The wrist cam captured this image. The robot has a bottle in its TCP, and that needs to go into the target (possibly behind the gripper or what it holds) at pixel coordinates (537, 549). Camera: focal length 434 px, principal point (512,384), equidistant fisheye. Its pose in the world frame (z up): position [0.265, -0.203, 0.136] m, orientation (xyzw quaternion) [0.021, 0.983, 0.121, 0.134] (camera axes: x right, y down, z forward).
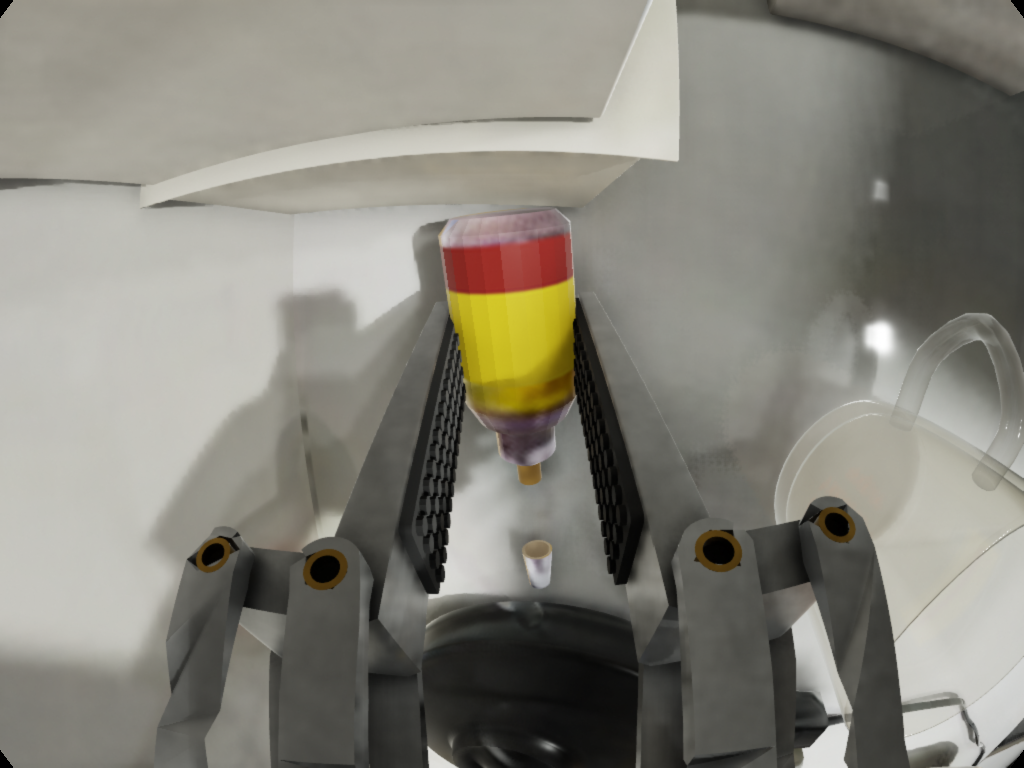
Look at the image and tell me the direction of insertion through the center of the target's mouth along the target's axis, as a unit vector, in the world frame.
[0.00, 1.00, -0.09]
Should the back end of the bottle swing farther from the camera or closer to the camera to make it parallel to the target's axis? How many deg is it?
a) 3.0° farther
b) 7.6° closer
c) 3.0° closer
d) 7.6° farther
d
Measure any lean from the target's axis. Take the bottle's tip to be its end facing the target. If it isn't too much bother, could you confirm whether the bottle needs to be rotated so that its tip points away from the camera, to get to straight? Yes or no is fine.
No
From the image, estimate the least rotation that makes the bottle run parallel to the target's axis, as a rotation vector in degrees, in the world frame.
[7, 0, 2]
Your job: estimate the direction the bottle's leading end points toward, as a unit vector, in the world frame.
[0.03, 0.98, -0.21]
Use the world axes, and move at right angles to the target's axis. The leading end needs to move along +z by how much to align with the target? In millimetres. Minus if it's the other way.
0.1
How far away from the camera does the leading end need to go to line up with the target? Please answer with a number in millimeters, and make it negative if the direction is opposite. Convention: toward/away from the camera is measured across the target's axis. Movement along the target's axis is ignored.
-0.2
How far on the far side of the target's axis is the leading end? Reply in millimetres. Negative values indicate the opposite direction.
0.2
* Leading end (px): (530,477)
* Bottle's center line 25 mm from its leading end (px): (523,410)
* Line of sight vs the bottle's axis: 51.7°
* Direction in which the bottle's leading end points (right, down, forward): [0.10, 0.90, 0.43]
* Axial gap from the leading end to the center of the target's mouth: 30.0 mm
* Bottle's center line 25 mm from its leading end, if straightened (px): (523,405)
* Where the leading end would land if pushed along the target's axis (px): (536,549)
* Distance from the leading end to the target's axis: 0.3 mm
